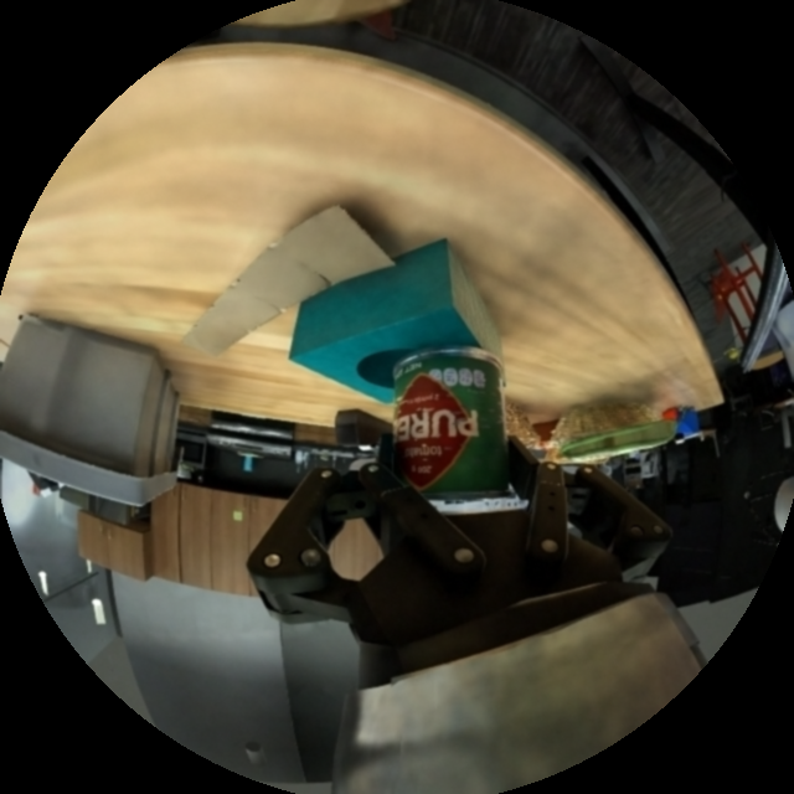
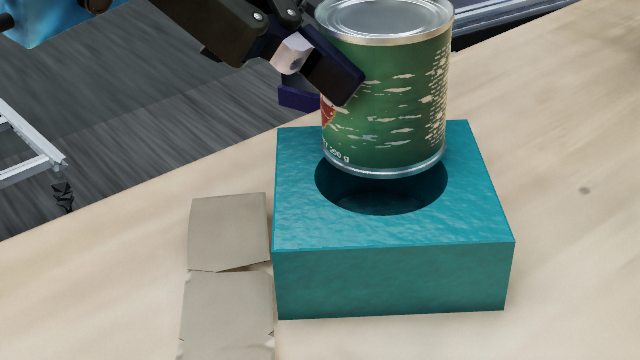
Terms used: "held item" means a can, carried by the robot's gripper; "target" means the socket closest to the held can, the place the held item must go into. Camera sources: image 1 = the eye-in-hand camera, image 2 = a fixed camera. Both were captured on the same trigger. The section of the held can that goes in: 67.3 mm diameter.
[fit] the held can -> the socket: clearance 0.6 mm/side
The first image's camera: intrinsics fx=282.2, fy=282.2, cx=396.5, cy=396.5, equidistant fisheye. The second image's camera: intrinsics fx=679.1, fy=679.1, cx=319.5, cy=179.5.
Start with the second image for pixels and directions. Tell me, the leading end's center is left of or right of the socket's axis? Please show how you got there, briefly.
Leading end at [382, 144], socket at [380, 174]
Gap along the axis ≈ 2.1 mm
Pushed straight in, it lands at [382, 147]
Its miss has a component of 1.8 px right
Scale that way ≈ 1.89 px/mm
Offset = 1.8 / 1.89 = 1.0 mm
So: right
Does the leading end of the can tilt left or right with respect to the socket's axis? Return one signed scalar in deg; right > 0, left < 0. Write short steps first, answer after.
Leading end at [382, 144]
50 mm back along its center line: [383, 59]
If it were straight, that would be at [384, 60]
The difference has a component of 1.3 px left
At about 2.0 px/mm, that's 1.3 / 2.0 = 0.6 mm
Its rear end leans asin(0.6 / 50) = 1° that way, so its leading end points right
So: +1
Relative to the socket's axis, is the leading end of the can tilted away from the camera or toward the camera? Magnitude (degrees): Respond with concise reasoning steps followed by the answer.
Leading end at [382, 144]
50 mm back along its center line: [383, 59]
If it were straight, that would be at [384, 60]
The difference has a component of 0.7 px away from the camera
At about 0.88 px/mm, that's 0.7 / 0.88 = 0.8 mm
Its rear end leans asin(0.8 / 50) = 1° that way, so its leading end points toward the camera
So: toward, 1°
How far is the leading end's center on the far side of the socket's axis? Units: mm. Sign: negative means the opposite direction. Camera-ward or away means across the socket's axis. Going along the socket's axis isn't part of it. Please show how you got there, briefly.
The second image: leading end at [382, 144], socket at [380, 174]
The first image: leading end at [447, 371], socket at [409, 373]
Let g be the gap along the axis, d the offset away from the second image's camera, and s the offset to the right in the second image
s ≈ 0.9 mm
In the second image it looks 16.4 mm out along the axis: 0.82 g + 0.58 d = 16.4
In the first image it looks 23.6 mm across the axis (right is positive): 0.92 d + 0.4 s = 23.6
Solving: g = 2.1 mm, d = 25.3 mm
So: +25.3
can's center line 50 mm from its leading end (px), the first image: [450, 452]
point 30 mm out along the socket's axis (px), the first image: [408, 418]
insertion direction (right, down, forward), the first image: [0.03, -0.95, 0.30]
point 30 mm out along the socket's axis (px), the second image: [381, 124]
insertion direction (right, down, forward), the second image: [0.04, 0.81, 0.58]
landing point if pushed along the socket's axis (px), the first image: [447, 368]
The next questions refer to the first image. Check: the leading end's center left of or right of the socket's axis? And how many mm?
right, 24.2 mm
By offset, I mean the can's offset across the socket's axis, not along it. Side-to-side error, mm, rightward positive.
24.2 mm
